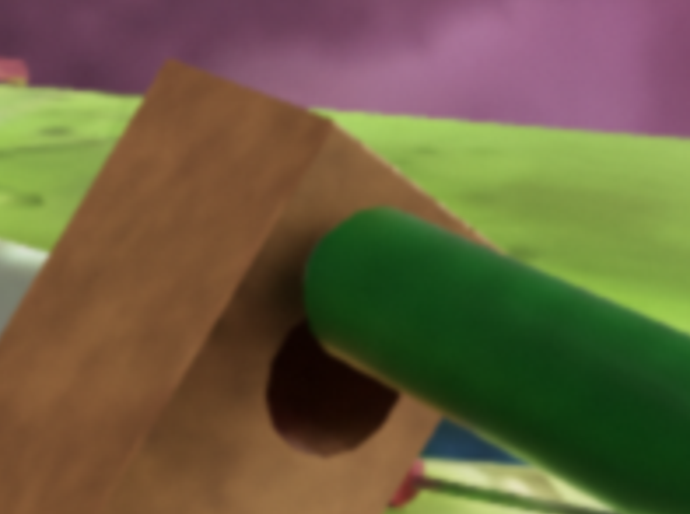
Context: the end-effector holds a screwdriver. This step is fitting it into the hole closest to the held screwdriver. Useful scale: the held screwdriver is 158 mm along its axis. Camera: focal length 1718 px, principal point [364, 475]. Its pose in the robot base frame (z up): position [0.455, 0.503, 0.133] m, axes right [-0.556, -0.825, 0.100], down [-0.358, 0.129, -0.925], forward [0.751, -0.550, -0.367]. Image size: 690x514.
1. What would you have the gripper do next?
Shift the screwdriver 1.09 cm down in the image and 0.70 cm away from the camera. Then guide it straight in.
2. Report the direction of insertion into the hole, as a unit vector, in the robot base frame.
[1.00, 0.00, 0.00]
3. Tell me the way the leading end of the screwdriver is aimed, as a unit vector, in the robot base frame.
[1.00, 0.02, 0.01]
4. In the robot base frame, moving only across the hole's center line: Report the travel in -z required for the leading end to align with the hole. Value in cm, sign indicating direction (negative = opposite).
1.29
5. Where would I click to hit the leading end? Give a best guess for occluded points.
[342, 270]
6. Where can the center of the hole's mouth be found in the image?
[337, 380]
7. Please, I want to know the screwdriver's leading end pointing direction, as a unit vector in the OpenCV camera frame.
[-0.57, -0.36, 0.74]
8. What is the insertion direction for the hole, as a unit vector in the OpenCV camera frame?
[-0.56, -0.36, 0.75]
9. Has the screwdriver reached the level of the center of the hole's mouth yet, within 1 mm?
Yes
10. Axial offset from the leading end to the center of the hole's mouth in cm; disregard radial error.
0.05 cm
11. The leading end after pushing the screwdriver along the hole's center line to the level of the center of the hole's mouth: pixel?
[340, 269]
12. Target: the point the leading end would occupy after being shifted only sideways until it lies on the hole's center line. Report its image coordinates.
[340, 381]
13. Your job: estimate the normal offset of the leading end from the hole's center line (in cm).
1.29 cm
